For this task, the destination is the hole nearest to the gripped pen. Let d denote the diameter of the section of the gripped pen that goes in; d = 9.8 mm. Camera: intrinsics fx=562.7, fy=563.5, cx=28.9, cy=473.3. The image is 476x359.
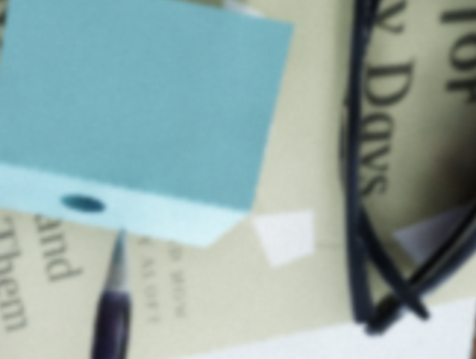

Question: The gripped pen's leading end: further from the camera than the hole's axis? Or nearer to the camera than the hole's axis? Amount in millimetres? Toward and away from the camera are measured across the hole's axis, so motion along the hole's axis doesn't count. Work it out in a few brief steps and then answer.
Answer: Leading end at (123, 227), hole at (82, 203)
Gap along the axis ≈ 3.0 mm
Pushed straight in, it lands at (125, 215)
Its miss has a component of 3.6 px further from the camera
Scale that way ≈ 1.34 px/mm
Offset = 3.6 / 1.34 = 2.7 mm
Answer: 2.7 mm further
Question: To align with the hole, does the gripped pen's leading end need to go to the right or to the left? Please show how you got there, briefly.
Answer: Leading end at (123, 227), hole at (82, 203)
Gap along the axis ≈ 3.0 mm
Pushed straight in, it lands at (125, 215)
Its miss has a component of 44.0 px to the right
Scale that way ≈ 4.07 px/mm
Offset = 44.0 / 4.07 = 10.8 mm
Answer: Left
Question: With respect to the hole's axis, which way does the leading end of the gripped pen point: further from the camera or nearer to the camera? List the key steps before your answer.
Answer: If it were straight, the gripped pen would be seen about 74° from end-on
It's seen about 88° from end-on
Its tail end leans 88 - 74 = 14° further from the camera, so its leading end points nearer to the camera
Answer: Nearer
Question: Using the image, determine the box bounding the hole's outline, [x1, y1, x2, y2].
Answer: [59, 194, 106, 212]
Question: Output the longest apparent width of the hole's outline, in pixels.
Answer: 47
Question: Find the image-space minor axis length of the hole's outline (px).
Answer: 16
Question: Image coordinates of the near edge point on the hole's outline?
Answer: (83, 195)
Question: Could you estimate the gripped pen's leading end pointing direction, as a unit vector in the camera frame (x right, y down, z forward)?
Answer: [0.06, -0.93, -0.37]
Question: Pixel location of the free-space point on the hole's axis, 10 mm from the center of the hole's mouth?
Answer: (74, 246)
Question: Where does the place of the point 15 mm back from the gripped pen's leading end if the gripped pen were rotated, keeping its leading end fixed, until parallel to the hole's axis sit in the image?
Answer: (110, 289)
